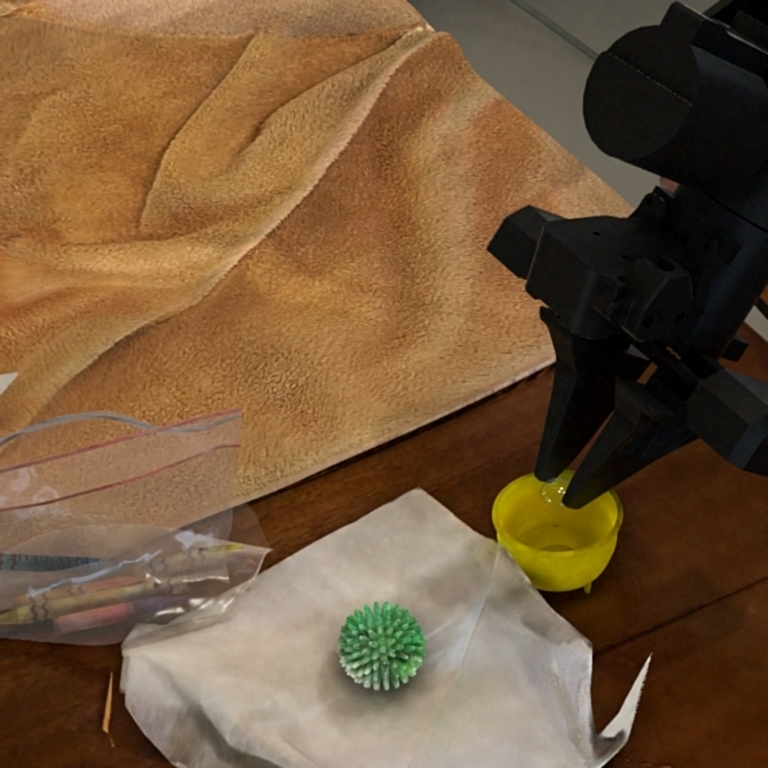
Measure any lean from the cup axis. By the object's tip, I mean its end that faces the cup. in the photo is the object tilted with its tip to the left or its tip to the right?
left
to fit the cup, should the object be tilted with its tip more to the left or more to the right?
right
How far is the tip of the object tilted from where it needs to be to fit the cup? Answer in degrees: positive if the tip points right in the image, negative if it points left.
-7°
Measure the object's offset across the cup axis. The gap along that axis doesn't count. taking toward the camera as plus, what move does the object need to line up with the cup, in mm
+4 mm
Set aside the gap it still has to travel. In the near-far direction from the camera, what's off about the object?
It's too far from the camera.
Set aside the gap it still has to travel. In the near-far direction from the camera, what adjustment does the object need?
Move it nearer the camera.
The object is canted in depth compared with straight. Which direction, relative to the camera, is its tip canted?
Toward the camera
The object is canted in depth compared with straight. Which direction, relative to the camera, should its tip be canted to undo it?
Away from the camera
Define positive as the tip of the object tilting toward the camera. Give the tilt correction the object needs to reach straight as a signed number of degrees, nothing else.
-7
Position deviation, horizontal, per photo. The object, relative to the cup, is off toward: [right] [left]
Right
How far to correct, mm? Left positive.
1 mm
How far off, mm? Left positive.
-1 mm
